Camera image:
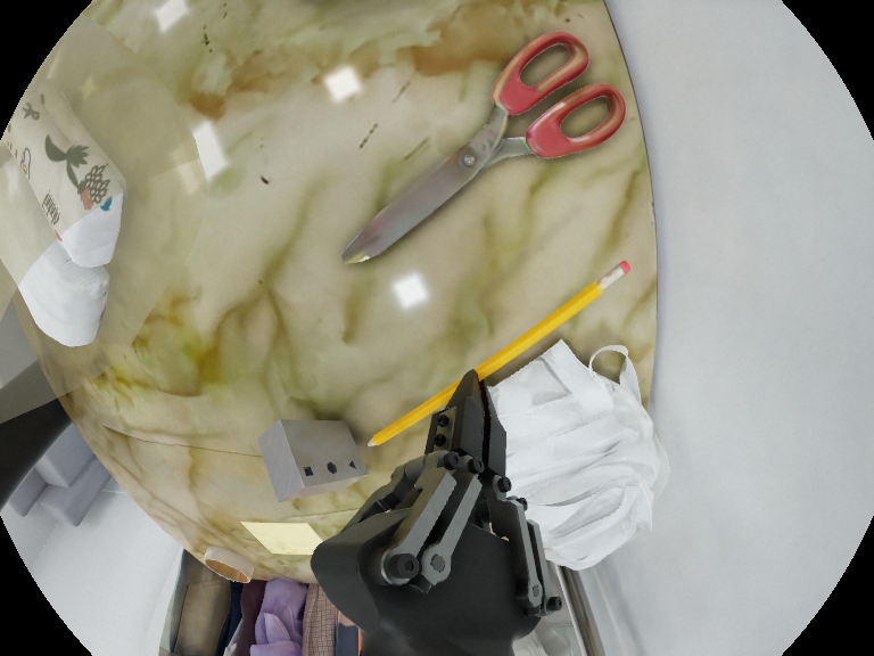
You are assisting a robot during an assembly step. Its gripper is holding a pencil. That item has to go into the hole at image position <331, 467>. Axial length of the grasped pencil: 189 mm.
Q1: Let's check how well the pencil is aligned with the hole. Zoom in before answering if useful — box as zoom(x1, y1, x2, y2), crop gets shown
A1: zoom(300, 390, 420, 510)
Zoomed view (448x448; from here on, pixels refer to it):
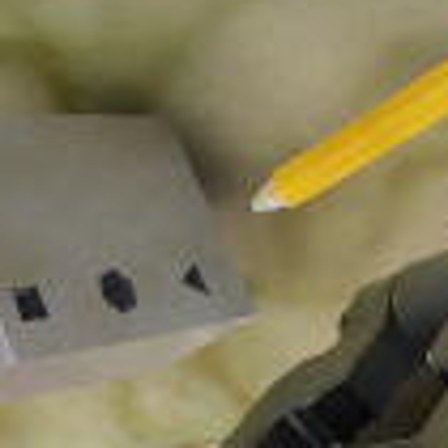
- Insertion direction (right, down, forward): [-0.77, 0.59, 0.22]
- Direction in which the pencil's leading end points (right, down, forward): [-0.74, 0.58, 0.35]
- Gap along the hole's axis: 28.4 mm
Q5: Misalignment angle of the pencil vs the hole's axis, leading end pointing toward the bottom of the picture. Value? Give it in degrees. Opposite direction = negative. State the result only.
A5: -0.9
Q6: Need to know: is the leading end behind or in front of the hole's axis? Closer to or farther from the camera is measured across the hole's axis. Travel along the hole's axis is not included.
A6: Behind
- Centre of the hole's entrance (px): [117, 291]
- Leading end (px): [248, 210]
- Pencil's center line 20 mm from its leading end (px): [322, 165]
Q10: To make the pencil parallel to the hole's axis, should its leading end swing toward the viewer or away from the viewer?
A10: Toward
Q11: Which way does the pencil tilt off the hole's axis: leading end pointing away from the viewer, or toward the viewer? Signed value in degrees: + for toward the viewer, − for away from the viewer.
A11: -8.0
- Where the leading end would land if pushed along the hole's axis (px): [146, 273]
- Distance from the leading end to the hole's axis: 9.9 mm
